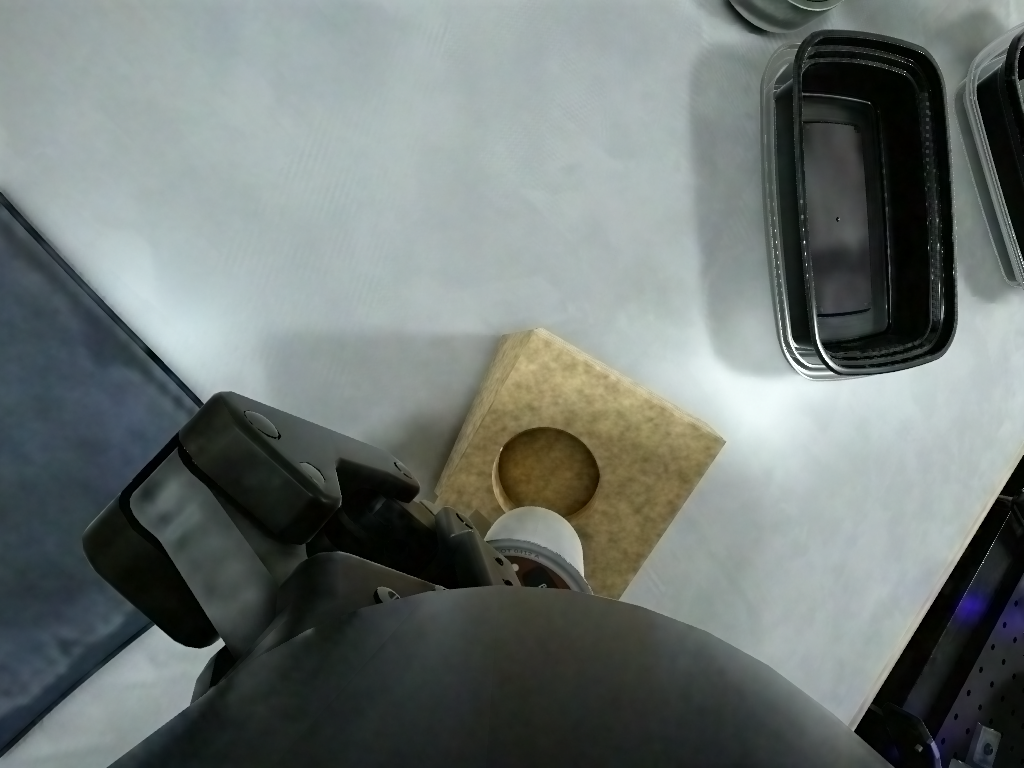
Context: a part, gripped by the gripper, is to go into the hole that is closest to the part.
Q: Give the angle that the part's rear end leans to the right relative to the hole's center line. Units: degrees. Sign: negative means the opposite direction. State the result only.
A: -1
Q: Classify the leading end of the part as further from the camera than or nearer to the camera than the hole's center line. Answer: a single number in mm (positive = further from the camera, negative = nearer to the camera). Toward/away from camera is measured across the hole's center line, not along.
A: 21.8
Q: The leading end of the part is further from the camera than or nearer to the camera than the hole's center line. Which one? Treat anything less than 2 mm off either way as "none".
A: Further
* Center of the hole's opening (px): (545, 480)
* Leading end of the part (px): (533, 551)
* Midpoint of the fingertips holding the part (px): (523, 598)
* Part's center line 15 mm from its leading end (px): (528, 571)
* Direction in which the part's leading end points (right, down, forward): [0.17, -0.14, 0.97]
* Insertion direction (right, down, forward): [0.15, -0.13, 0.98]
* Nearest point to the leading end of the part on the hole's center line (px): (540, 496)
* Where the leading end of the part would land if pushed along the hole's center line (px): (539, 530)
